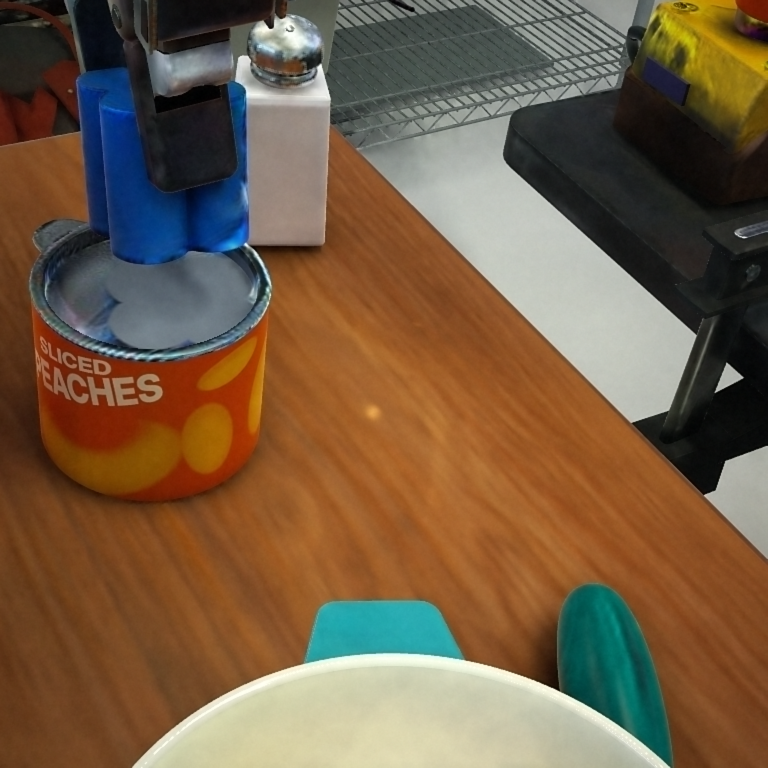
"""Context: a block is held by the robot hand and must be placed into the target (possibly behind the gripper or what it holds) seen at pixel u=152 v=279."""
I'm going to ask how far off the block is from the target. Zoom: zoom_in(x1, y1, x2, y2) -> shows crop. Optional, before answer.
zoom_in(0, 60, 420, 480)
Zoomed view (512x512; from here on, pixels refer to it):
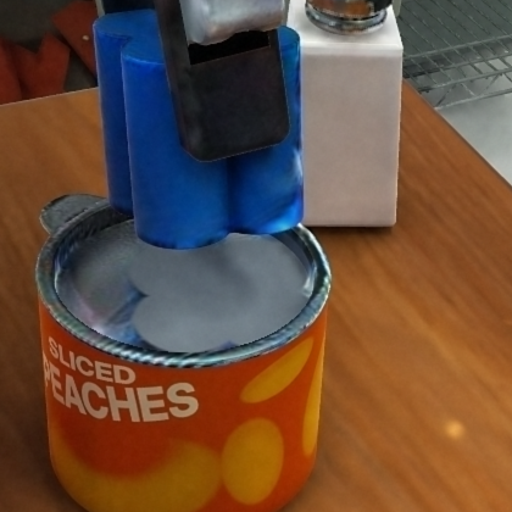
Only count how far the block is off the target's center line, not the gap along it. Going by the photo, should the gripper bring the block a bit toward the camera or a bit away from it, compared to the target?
A bit toward the camera, 2 mm.
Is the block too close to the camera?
No.
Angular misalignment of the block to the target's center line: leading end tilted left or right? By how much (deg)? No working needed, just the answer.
3.5 degrees right
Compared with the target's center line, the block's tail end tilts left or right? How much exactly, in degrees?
3.5 degrees left
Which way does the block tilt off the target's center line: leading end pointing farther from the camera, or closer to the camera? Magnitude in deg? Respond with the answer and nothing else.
11.2 degrees closer
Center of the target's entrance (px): [185, 267]
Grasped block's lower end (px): [206, 208]
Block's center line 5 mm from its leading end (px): [205, 187]
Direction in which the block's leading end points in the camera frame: [-0.03, 0.86, 0.51]
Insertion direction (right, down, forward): [-0.12, 0.75, 0.65]
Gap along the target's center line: 15 mm
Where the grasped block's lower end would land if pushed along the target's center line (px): [205, 263]
